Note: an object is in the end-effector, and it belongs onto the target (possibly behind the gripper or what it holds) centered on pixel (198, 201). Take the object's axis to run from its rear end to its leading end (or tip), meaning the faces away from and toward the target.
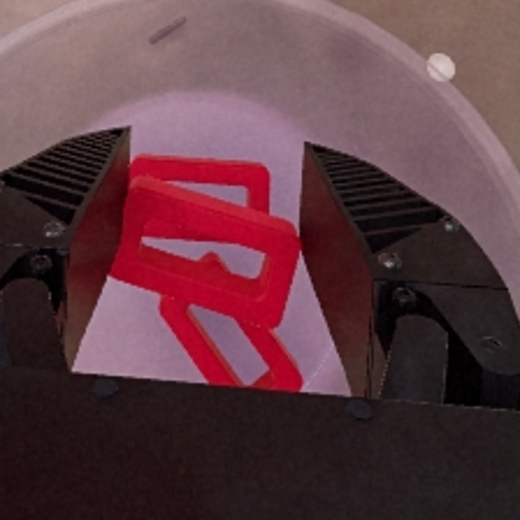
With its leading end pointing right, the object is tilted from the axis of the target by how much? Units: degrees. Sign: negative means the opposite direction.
+2
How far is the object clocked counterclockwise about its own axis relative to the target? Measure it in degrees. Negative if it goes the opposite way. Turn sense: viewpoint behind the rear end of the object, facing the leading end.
-13
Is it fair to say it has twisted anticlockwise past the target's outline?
No
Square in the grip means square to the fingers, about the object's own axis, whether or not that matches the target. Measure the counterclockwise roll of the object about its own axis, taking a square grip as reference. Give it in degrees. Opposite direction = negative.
-12
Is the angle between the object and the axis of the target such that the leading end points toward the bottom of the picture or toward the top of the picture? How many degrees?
7° up
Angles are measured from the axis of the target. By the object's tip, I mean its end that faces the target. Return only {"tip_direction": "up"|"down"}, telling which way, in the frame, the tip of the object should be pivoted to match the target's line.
{"tip_direction": "down"}
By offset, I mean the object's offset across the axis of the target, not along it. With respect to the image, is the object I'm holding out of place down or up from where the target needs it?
down
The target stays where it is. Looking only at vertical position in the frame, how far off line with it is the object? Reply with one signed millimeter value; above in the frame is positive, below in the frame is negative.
-2.8 mm
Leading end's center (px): (203, 240)
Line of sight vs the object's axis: 22°
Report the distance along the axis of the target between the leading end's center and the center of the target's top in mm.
Hard to tell from nearly end-on: roughly 27 to 51 mm. A side view would settle it.
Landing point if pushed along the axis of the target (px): (200, 211)
